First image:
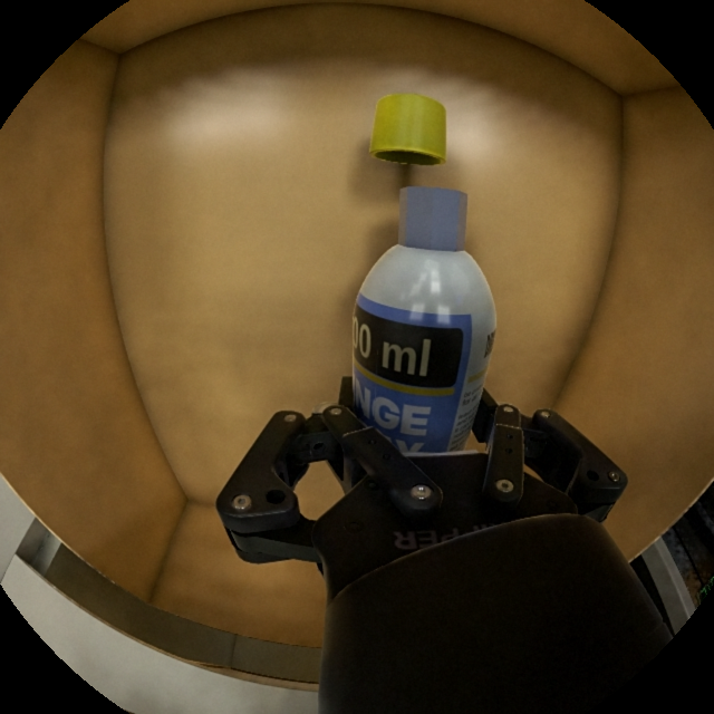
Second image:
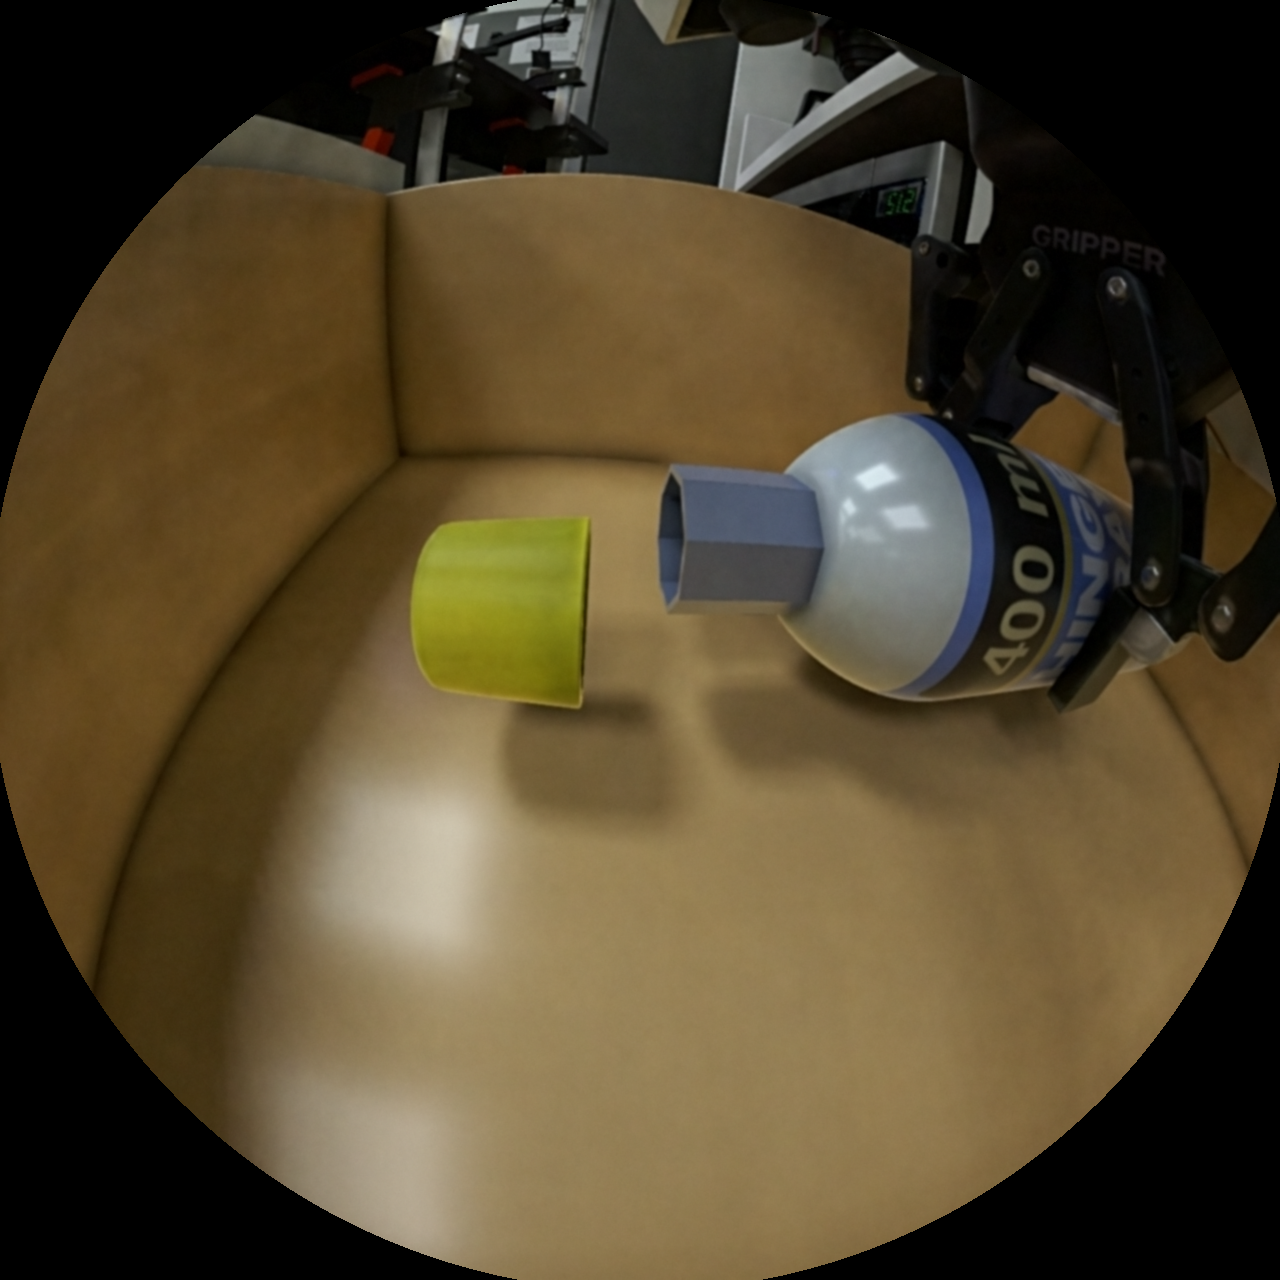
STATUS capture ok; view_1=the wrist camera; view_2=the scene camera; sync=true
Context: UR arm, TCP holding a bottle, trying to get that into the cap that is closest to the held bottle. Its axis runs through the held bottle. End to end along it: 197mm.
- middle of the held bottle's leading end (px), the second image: [669, 539]
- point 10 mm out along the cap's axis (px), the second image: [641, 615]
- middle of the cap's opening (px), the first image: [407, 158]
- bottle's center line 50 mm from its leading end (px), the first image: [426, 303]
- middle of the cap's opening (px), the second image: [585, 612]
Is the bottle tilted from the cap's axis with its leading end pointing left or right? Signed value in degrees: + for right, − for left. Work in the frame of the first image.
-4
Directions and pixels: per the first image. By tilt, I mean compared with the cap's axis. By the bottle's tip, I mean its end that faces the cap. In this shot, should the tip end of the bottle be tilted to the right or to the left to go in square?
It should be tilted to the right.
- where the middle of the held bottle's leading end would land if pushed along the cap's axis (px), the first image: [436, 158]
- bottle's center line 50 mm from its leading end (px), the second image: [888, 553]
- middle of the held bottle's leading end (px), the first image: [433, 190]
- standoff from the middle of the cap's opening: 14.5 mm
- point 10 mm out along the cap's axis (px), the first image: [405, 179]
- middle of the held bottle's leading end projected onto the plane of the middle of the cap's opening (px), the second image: [590, 533]
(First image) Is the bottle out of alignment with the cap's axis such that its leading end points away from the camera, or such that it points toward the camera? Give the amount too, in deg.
away, 1 degree
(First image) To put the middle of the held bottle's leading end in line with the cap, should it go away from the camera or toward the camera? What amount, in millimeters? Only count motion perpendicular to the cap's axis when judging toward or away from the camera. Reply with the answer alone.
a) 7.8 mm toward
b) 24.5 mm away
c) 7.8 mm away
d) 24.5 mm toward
c
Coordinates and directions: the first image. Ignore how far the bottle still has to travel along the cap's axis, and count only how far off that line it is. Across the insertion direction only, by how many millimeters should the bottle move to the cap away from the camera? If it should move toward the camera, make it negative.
+7.8 mm
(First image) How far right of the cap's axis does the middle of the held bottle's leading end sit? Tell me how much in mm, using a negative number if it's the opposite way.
12.4
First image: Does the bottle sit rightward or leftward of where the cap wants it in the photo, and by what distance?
Rightward, 12.4 mm
